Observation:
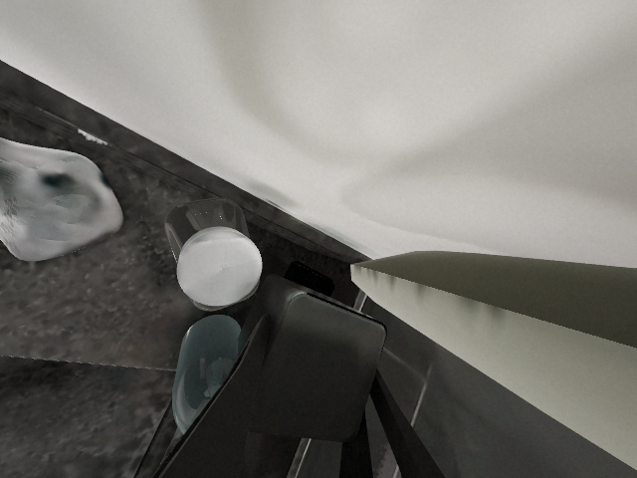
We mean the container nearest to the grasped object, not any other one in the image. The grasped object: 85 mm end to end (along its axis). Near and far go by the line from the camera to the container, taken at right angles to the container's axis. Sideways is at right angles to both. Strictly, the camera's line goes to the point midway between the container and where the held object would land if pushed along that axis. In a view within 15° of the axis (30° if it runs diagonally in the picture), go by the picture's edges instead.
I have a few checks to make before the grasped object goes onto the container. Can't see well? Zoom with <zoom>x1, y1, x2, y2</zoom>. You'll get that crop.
<zoom>130, 200, 390, 460</zoom>
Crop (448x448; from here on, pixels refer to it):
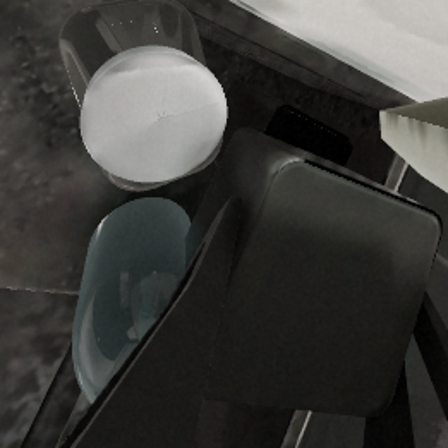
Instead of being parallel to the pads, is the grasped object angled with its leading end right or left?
left
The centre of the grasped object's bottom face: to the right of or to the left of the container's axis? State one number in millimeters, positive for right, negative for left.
-27.4
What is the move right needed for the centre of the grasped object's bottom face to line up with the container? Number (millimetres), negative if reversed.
27.4
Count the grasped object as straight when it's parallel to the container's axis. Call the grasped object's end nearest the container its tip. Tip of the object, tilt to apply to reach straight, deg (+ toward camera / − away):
11°
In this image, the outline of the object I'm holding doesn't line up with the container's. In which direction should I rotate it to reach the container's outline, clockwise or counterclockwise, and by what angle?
Clockwise, 3°.
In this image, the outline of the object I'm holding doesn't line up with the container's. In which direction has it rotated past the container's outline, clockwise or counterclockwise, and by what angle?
Counterclockwise, 3°.
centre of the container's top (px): (302, 169)
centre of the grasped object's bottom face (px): (269, 204)
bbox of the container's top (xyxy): [240, 109, 355, 224]
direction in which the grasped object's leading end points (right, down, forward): [-0.40, 0.06, 0.92]
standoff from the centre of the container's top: 30.5 mm
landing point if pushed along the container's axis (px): (251, 182)
